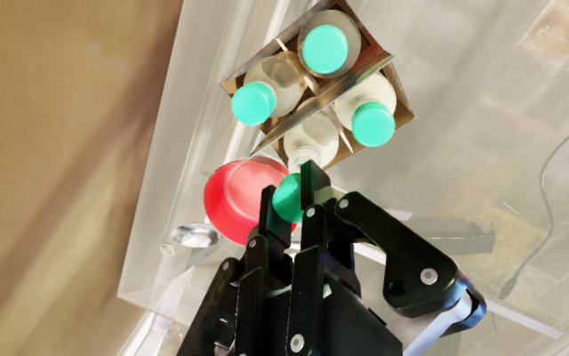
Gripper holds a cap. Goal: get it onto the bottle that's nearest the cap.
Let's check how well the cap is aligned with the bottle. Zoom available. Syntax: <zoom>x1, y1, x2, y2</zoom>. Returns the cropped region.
<zoom>240, 140, 340, 240</zoom>
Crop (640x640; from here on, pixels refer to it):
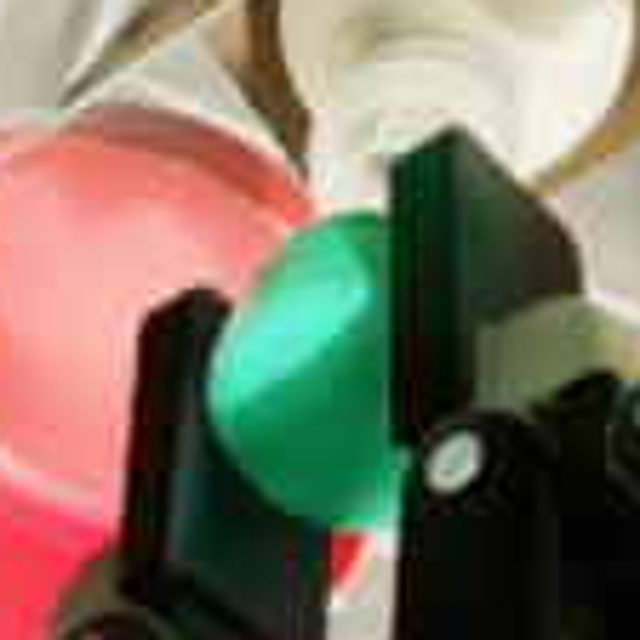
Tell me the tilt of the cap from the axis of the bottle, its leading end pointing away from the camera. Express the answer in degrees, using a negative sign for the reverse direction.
-1
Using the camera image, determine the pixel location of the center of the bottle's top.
(402, 223)
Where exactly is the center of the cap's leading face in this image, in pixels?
(379, 327)
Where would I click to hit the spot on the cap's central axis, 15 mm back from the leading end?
(347, 403)
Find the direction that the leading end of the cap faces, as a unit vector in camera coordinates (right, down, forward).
[0.23, -0.42, 0.88]
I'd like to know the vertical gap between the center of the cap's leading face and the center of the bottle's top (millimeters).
25 mm
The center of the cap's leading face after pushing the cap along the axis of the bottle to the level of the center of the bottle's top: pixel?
(405, 222)
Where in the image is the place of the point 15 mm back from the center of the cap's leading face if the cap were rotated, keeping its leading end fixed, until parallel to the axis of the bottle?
(359, 404)
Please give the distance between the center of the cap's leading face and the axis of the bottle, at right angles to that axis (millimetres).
0 mm
